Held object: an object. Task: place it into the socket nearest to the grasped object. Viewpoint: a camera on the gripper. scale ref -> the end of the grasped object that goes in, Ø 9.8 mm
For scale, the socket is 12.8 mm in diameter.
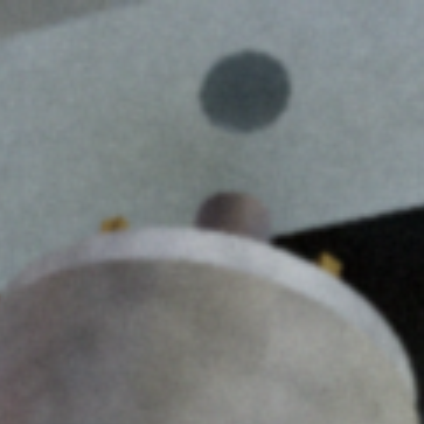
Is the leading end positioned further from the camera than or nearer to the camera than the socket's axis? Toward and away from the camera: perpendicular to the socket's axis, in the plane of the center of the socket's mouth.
nearer
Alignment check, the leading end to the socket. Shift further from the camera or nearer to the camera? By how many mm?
further, 4.7 mm
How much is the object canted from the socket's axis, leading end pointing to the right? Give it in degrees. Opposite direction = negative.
11
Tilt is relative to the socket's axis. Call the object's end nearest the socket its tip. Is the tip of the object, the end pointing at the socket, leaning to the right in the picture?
Yes
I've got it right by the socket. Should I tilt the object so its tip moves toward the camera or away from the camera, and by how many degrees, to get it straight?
Tip away from the camera, 4°
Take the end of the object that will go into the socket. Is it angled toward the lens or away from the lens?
Toward the lens
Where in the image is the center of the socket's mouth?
[245, 93]
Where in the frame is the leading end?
[234, 222]
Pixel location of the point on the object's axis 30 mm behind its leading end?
[187, 413]
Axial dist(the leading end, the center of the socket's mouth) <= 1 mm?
no
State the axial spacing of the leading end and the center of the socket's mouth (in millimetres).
32.3 mm
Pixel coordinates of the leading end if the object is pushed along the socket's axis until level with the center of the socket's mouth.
[232, 63]
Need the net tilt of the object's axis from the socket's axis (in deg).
11 degrees
